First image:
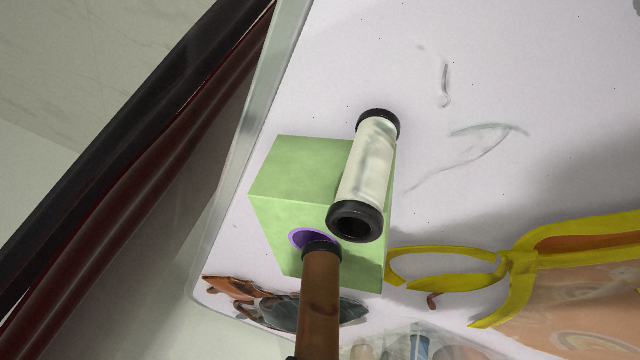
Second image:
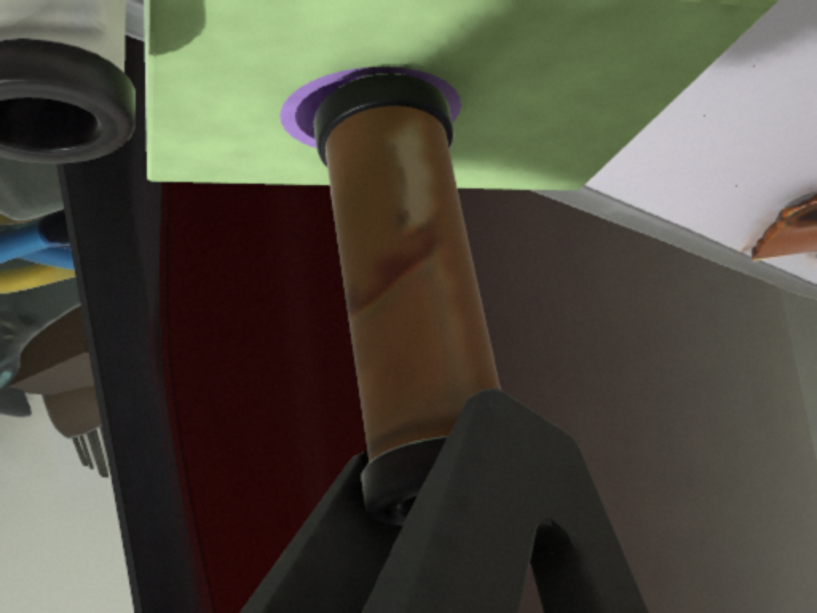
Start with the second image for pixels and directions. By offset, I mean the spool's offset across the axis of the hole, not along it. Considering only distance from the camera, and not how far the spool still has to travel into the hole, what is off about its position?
It is too close to the camera

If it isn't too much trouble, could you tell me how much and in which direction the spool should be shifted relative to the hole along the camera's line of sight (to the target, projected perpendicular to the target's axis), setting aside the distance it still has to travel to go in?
4.3 mm away from the camera

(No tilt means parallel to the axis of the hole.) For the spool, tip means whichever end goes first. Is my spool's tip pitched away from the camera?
Yes.

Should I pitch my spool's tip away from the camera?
No.

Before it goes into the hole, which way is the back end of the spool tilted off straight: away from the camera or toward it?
The back end is tilted 11° toward the camera.

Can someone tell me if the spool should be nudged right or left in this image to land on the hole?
It should be nudged left.

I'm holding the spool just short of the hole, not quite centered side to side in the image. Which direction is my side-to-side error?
Rightward.

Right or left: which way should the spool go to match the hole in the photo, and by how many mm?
Left, 1.4 mm

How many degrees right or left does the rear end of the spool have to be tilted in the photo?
2° left.

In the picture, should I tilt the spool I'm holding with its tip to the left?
No

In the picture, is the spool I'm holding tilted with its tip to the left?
Yes
